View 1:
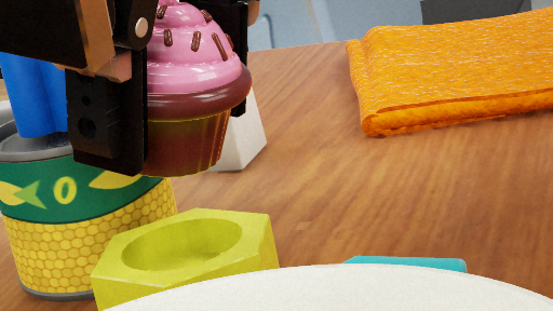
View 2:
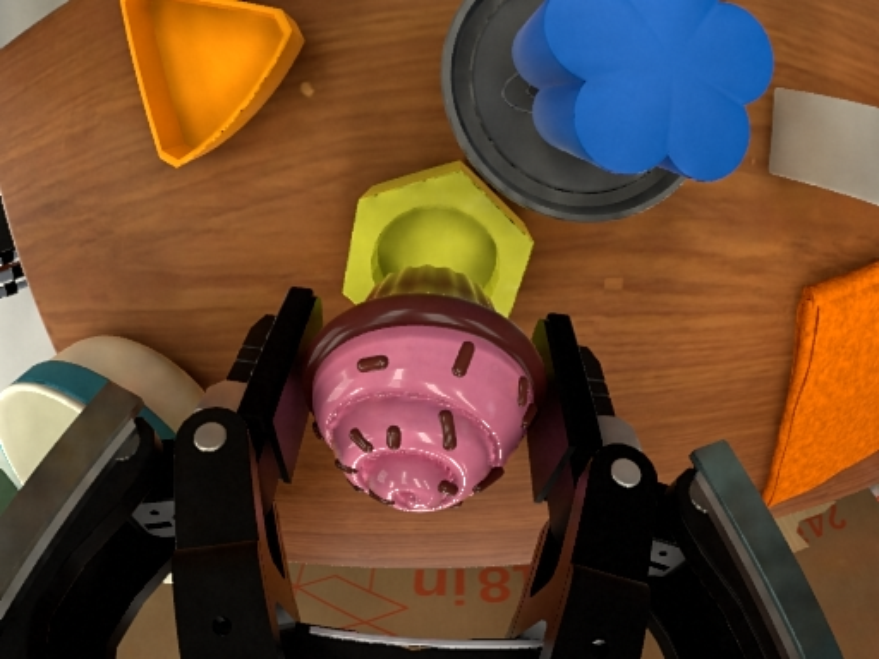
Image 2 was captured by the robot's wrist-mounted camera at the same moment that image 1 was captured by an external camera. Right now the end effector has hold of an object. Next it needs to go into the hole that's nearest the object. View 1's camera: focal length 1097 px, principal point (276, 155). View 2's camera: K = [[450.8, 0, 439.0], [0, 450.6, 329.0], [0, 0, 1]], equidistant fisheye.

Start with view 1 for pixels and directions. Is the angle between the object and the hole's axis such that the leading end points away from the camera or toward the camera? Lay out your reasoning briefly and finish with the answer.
If it were straight, the object would be seen about 73° from end-on
It's seen about 67° from end-on
Its back end leans 73 - 67 = 6° toward the camera, so its leading end points away from the camera
Final answer: away
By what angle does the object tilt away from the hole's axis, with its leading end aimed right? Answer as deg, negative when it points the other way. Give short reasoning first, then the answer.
Leading end at (167, 157)
30 mm back along its center line: (167, 67)
If it were straight, that would be at (147, 66)
The difference has a component of 19.1 px right
At about 3.28 px/mm, that's 19.1 / 3.28 = 5.8 mm
Its back end leans asin(5.8 / 30) = 11° that way, so its leading end points left
Final answer: -11
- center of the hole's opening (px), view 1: (181, 243)
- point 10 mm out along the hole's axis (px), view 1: (175, 215)
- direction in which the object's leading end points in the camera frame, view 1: [-0.03, 0.92, 0.38]
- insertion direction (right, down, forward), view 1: [0.18, 0.93, 0.31]
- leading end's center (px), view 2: (428, 317)
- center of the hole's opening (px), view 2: (435, 268)
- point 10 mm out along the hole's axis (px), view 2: (433, 280)
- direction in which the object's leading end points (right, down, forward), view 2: [0.03, -0.66, 0.75]
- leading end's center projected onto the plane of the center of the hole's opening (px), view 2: (434, 274)
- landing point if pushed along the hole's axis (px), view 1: (187, 243)
